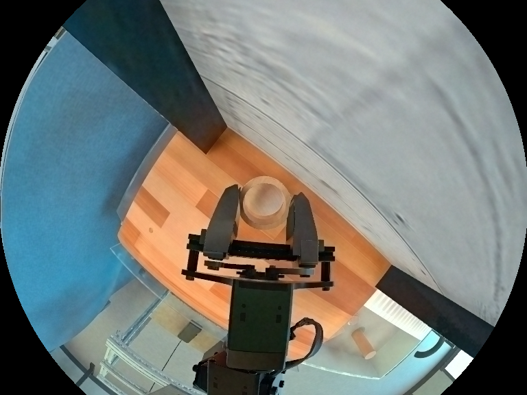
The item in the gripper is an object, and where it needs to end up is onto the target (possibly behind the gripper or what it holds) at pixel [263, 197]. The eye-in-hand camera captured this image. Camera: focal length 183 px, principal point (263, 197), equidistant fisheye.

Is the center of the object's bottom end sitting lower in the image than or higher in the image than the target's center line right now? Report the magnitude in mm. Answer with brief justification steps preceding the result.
Leading end at (264, 200), target at (263, 197)
Gap along the axis ≈ 26.0 mm
Pushed straight on, it lands at (263, 198)
Its miss has a component of 1.3 px down in the image
Scale that way ≈ 1.02 px/mm
Offset = 1.3 / 1.02 = 1.3 mm
Answer: lower, 1.3 mm
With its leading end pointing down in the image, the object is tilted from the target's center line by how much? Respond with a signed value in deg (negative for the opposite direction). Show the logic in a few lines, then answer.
Leading end at (264, 200)
10 mm back along its center line: (264, 203)
If it were straight, that would be at (264, 201)
The difference has a component of 1.7 px down in the image
At about 1.28 px/mm, that's 1.7 / 1.28 = 1.3 mm
Its rear end leans asin(1.3 / 10) = 7° that way, so its leading end points up in the image
Answer: -7
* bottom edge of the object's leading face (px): (264, 223)
